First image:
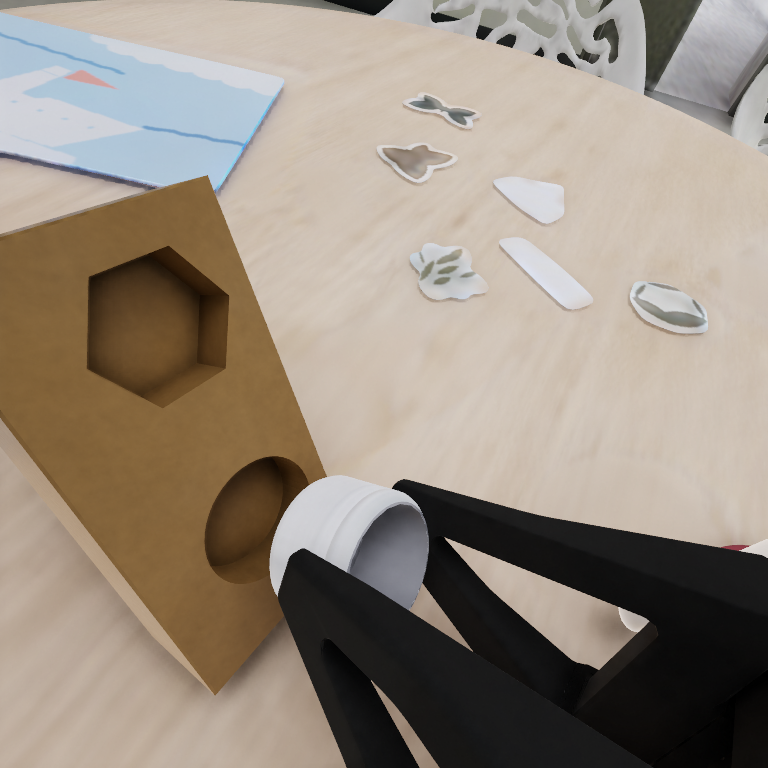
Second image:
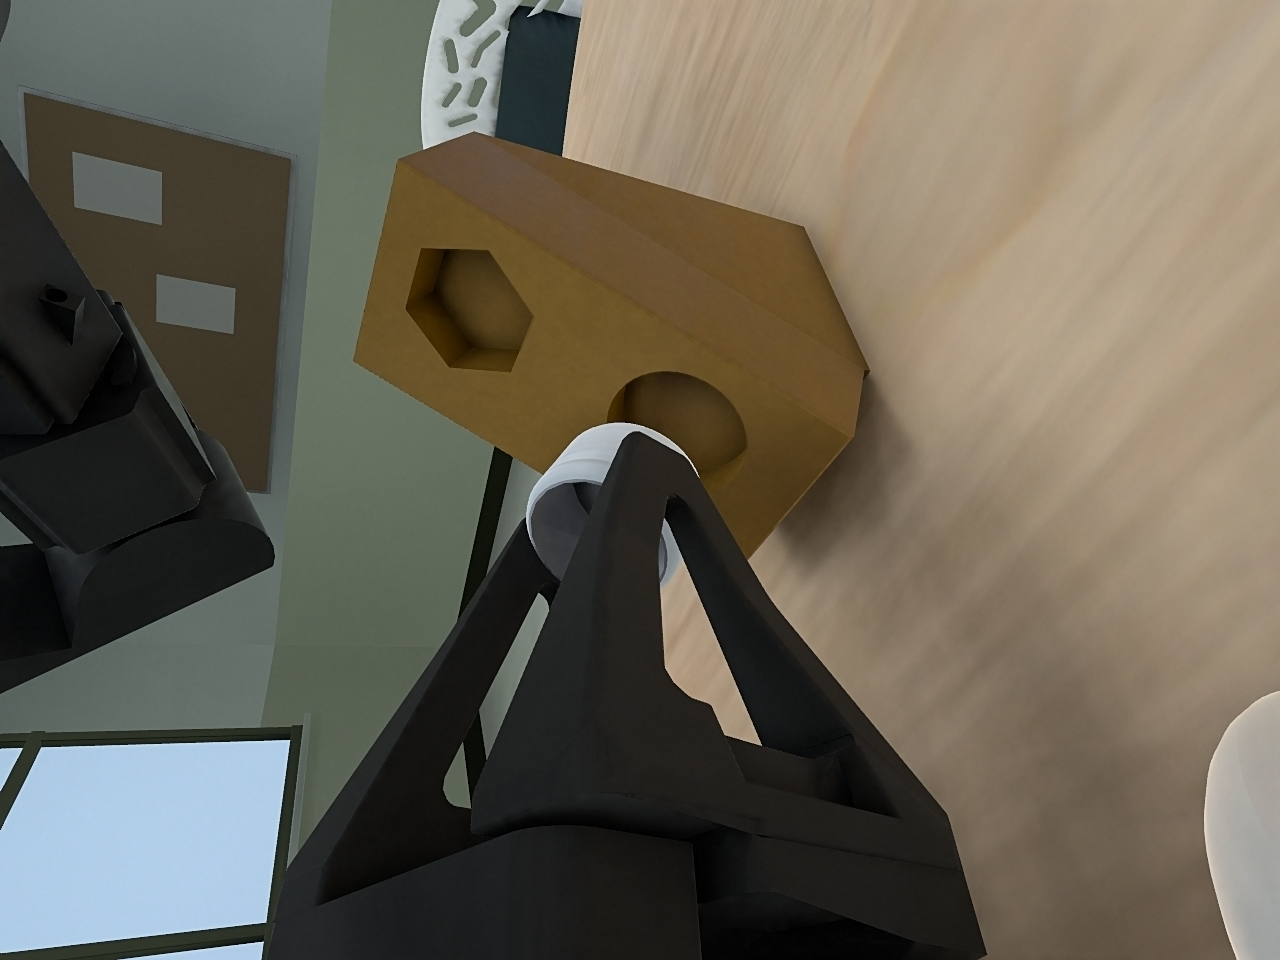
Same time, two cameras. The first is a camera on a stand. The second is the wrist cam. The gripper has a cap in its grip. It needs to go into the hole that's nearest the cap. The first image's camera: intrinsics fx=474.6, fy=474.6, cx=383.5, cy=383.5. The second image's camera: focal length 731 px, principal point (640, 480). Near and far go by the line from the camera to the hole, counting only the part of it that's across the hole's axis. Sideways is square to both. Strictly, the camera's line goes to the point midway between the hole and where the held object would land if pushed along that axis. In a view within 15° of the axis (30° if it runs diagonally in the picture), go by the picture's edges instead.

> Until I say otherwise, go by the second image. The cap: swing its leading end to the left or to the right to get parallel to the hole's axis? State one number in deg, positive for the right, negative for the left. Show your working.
Leading end at (634, 485)
10 mm back along its center line: (617, 510)
If it were straight, that would be at (619, 512)
The difference has a component of 2.2 px to the left
At about 4.87 px/mm, that's 2.2 / 4.87 = 0.5 mm
Its rear end leans asin(0.5 / 10) = 3° that way, so its leading end points to the right
So: -3
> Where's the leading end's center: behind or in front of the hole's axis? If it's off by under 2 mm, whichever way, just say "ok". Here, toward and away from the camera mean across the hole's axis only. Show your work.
The second image: leading end at (634, 485), hole at (674, 437)
The first image: leading end at (320, 540), hole at (263, 519)
Let g be the gap along the axis, d the offset away from the second image's camera, and s the offset to the right in the second image
s ≈ -2.8 mm
In the second image it looks 13.2 mm out along the axis: 0.57 g + 0.82 d + 0.01 s = 13.2
In the first image it looks 14.4 mm out along the axis: 0.69 g - 0.29 d + 0.66 s = 14.4
Solving: g = 23.5 mm, d = -0.2 mm
So: ok
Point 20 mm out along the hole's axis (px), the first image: (313, 543)
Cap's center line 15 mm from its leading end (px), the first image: (367, 560)
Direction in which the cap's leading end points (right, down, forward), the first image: [-0.78, -0.08, 0.62]
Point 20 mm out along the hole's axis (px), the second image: (650, 482)
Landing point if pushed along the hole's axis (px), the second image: (665, 431)
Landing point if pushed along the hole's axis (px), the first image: (259, 512)
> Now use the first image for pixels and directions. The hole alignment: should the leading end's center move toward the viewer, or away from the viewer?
Away
